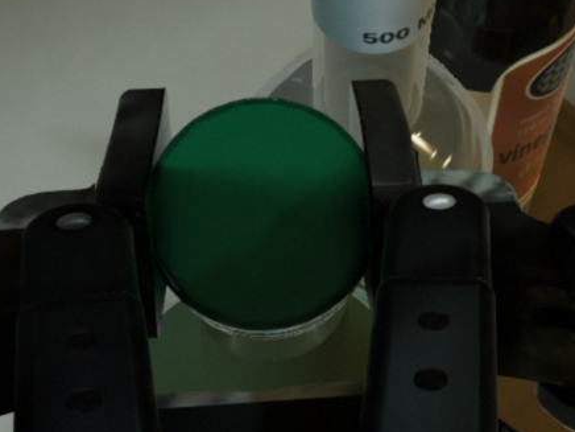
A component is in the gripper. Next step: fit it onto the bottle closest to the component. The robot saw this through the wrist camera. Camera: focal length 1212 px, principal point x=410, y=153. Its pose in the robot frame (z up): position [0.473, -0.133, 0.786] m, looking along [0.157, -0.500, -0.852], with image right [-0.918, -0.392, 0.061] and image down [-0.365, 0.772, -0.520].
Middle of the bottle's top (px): x=271, y=287
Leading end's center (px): x=266, y=235
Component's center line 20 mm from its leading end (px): x=263, y=214
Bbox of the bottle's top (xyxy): [193, 219, 348, 360]
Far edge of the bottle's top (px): x=265, y=218
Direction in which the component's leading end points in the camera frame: [-0.10, 0.20, 0.97]
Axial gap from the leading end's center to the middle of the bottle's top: 19 mm
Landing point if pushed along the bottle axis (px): x=271, y=288
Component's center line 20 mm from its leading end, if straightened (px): x=260, y=166
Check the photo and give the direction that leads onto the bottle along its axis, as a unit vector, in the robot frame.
[0.00, 0.00, -1.00]
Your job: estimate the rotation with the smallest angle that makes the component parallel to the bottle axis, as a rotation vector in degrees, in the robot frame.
[17, 10, 0]
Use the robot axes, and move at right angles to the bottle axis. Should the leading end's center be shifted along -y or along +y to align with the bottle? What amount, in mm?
0 mm
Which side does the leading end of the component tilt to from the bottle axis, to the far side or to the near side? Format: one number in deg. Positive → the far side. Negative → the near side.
20
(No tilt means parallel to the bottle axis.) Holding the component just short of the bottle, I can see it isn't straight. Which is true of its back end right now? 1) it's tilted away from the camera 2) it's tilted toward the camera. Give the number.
2
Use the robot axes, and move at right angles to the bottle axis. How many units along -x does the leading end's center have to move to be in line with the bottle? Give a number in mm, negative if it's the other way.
0
